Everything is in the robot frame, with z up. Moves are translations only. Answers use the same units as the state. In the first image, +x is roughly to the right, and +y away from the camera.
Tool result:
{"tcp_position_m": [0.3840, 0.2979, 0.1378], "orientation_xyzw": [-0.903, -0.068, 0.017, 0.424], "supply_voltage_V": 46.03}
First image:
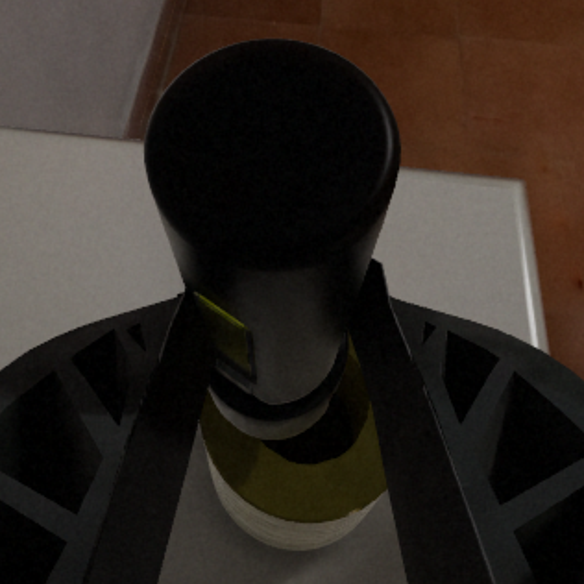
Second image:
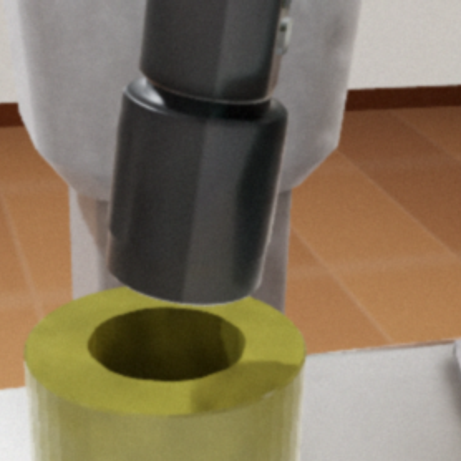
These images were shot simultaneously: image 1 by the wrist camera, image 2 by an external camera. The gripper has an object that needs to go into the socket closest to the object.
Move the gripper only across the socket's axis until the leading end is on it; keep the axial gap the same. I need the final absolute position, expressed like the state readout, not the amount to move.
[0.3937, 0.2992, 0.1378]
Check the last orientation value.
[-0.903, -0.068, 0.017, 0.424]
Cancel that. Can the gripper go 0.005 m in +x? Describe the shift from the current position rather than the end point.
[0.0050, 0.0000, 0.0000]
